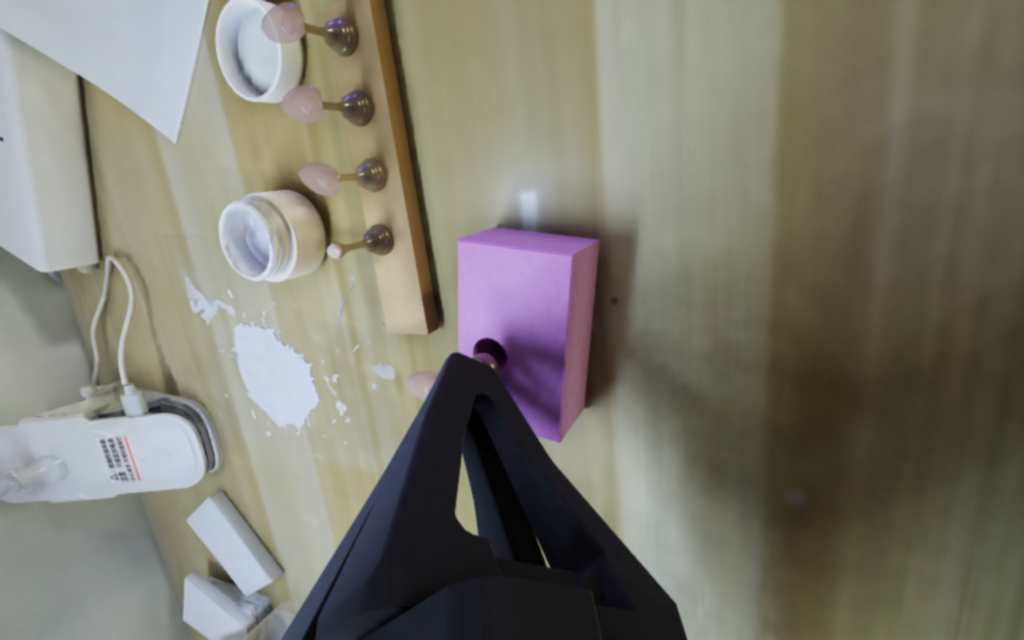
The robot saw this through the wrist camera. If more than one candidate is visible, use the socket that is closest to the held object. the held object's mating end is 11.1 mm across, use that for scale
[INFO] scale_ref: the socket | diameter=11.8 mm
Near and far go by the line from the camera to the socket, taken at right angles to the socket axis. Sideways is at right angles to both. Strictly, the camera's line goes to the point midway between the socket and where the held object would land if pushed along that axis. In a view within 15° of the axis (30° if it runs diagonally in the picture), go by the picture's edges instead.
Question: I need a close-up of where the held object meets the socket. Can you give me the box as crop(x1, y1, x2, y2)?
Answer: crop(410, 330, 550, 470)
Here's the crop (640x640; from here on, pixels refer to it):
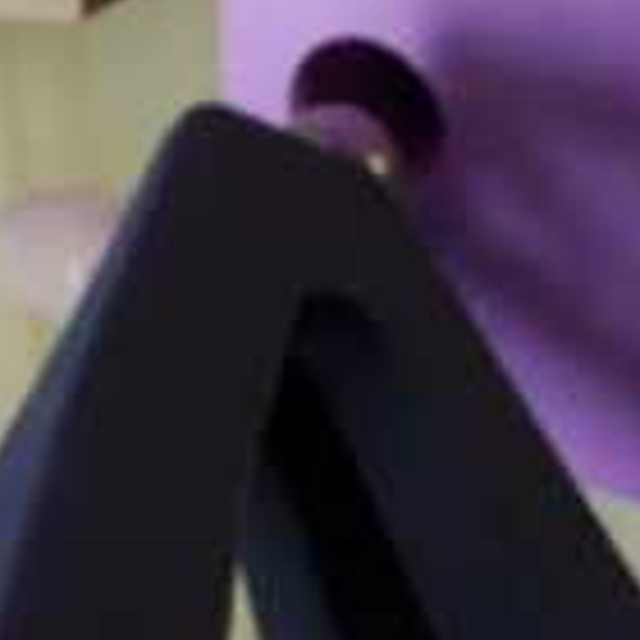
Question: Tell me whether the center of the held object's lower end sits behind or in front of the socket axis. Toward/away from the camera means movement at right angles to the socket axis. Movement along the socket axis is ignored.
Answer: behind
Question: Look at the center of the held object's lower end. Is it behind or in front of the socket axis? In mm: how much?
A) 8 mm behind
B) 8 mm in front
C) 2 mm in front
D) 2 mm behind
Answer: D
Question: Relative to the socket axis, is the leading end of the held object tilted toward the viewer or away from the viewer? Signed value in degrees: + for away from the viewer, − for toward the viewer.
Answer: -0.3
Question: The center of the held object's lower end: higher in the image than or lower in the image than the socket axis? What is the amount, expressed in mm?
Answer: 3 mm lower
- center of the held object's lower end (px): x=346, y=186
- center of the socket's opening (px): x=364, y=119
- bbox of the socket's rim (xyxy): [289, 36, 443, 201]
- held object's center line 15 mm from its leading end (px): x=196, y=230
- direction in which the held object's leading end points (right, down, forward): [0.58, -0.10, 0.81]
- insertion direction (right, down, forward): [0.44, -0.30, 0.85]
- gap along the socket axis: 3 mm
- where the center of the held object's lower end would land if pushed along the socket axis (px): x=367, y=170
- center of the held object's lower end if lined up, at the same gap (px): x=344, y=134
